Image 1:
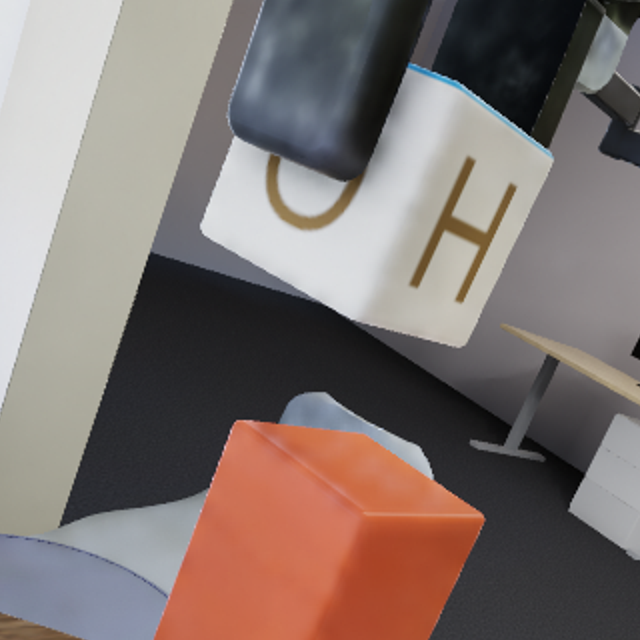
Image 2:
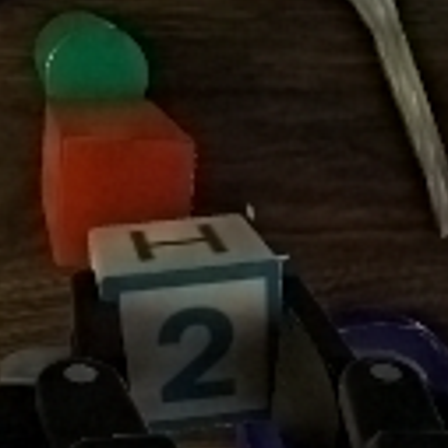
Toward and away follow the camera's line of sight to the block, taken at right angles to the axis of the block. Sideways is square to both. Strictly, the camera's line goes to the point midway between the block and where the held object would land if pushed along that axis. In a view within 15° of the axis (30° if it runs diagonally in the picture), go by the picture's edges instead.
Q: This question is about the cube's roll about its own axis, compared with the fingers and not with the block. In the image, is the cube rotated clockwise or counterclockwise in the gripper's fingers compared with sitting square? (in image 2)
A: counterclockwise

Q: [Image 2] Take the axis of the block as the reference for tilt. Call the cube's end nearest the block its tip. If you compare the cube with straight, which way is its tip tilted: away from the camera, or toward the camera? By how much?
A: Away from the camera, 2 degrees

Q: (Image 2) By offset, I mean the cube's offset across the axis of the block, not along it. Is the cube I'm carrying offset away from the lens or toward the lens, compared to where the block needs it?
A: It's offset away from the lens.

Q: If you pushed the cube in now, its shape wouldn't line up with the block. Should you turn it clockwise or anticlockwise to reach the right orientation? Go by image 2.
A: Turn it clockwise.
